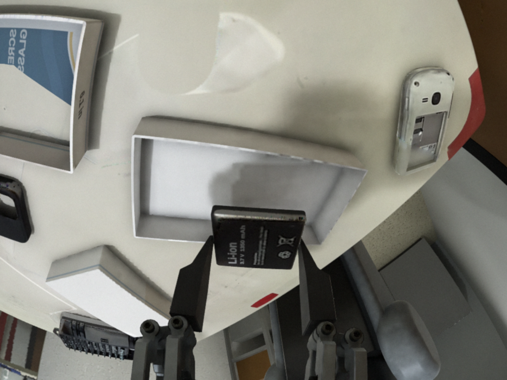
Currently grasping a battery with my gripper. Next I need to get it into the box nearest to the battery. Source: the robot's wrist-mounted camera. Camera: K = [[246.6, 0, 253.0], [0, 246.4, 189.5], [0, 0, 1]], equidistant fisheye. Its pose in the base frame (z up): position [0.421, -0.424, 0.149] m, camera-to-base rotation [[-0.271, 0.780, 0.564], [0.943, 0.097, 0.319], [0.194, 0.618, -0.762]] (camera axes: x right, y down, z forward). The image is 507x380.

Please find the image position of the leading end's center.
[256, 236]
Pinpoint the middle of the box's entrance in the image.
[251, 205]
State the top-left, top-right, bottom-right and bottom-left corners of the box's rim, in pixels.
[132, 135], [366, 171], [320, 244], [135, 236]
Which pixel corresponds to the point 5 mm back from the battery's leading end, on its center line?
[256, 242]
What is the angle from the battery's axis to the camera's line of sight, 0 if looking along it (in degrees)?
51
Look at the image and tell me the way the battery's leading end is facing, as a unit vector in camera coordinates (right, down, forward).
[0.04, -0.64, 0.77]
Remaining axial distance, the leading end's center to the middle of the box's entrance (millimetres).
24.0 mm
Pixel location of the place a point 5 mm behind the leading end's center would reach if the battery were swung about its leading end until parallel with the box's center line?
[258, 242]
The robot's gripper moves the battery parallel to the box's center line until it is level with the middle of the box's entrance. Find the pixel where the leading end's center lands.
[249, 210]
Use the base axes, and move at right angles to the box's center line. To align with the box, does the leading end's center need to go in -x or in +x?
-x
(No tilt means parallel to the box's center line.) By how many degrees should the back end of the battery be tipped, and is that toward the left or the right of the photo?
13°, toward the right.
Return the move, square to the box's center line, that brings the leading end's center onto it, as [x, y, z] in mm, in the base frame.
[-5.5, -0.6, 0.0]
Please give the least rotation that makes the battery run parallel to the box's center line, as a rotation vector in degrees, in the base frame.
[-13, -4, 0]
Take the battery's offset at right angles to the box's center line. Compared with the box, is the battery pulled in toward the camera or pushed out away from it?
Pushed out
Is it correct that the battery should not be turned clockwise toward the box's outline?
No
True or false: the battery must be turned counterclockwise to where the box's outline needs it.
False
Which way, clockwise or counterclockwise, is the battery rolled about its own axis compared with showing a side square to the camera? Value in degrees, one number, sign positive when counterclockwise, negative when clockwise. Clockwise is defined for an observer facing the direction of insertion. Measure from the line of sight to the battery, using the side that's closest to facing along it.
-2
